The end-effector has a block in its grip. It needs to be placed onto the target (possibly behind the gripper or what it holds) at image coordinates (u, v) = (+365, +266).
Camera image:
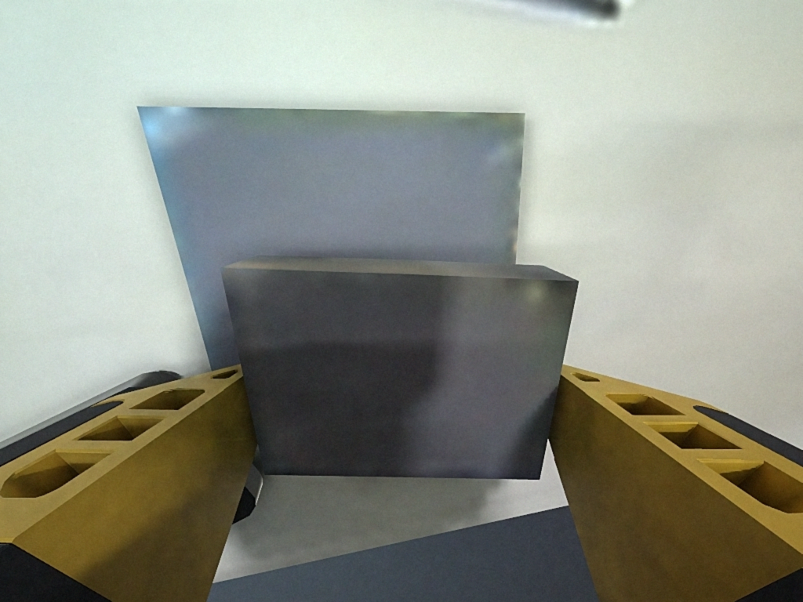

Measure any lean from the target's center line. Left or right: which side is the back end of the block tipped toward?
Left

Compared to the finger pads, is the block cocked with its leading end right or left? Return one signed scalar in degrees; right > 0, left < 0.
0

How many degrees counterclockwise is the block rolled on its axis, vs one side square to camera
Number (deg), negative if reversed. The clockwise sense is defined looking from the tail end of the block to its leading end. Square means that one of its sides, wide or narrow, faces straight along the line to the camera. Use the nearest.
0

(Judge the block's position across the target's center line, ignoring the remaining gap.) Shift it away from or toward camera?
Toward

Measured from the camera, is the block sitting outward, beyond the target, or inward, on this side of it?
Outward

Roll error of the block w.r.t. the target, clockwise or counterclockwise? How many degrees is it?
clockwise, 3°

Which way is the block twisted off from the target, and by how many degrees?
Clockwise, 3°

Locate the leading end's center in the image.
(401,353)

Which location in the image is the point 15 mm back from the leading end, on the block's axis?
(400,378)

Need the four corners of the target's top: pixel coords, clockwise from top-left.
(136,105), (526,108), (510,367), (219,410)

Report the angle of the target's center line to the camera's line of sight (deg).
9°

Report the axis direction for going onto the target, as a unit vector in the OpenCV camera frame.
[-0.18, -0.27, 0.95]

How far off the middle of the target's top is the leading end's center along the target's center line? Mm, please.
Can't tell exactly when looking along the axis: roughly 3 to 14 mm. A side view would help.

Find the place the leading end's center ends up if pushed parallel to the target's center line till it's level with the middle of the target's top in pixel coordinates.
(395,340)

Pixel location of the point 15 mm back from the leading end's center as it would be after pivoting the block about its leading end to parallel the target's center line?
(409,375)

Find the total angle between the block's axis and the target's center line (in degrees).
11°
